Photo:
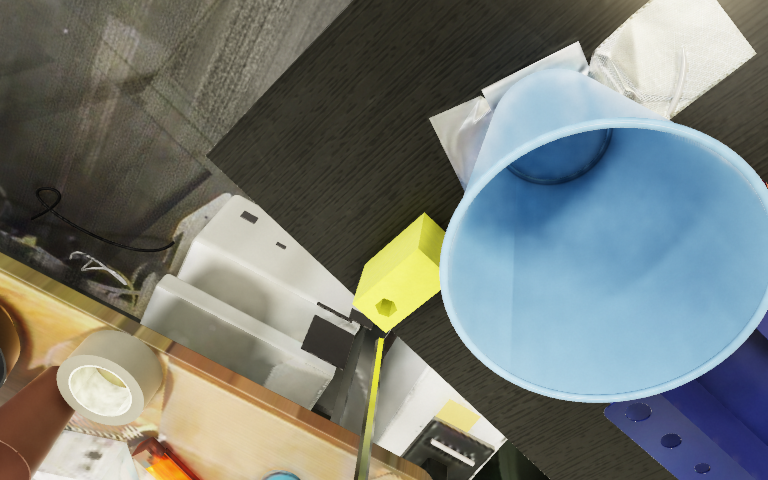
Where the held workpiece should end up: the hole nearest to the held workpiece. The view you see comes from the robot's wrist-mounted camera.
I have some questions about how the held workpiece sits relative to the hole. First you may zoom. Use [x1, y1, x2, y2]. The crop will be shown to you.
[320, 280, 460, 420]
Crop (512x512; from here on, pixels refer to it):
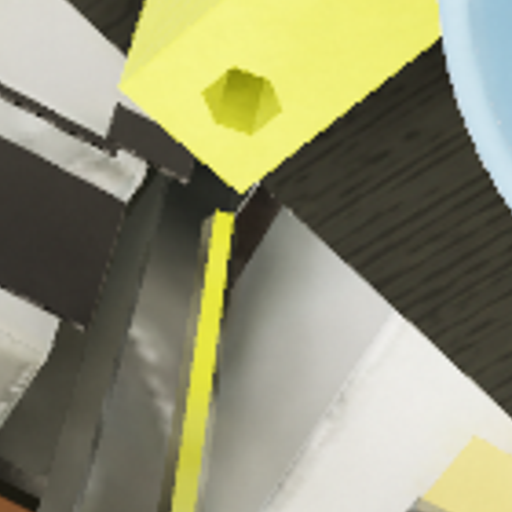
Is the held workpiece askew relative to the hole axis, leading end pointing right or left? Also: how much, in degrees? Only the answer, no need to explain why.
left, 1°
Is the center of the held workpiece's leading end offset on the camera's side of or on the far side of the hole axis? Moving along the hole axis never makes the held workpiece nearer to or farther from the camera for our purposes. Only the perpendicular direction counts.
far side
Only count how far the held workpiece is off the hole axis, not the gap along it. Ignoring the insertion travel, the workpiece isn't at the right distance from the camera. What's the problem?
It's too far from the camera.
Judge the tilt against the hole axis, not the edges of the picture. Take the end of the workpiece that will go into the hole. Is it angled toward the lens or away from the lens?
Away from the lens
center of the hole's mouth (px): x=242, y=101
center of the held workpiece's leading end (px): x=221, y=223
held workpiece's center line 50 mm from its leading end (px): x=176, y=448
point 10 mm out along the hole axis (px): x=232, y=144
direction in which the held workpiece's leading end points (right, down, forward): [0.09, -0.33, 0.94]
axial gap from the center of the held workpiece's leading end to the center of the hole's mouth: 16 mm
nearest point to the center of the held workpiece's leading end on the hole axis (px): x=226, y=169
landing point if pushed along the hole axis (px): x=237, y=154
